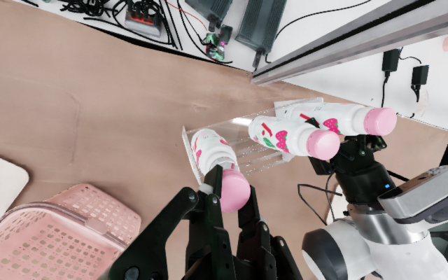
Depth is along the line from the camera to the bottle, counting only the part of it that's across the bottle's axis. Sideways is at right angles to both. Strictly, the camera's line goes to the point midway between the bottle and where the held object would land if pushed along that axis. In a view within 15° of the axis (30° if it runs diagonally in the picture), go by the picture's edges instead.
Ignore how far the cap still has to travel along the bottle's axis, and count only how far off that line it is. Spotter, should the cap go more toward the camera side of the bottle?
Yes

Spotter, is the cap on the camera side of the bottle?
No

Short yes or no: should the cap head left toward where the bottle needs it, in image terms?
No
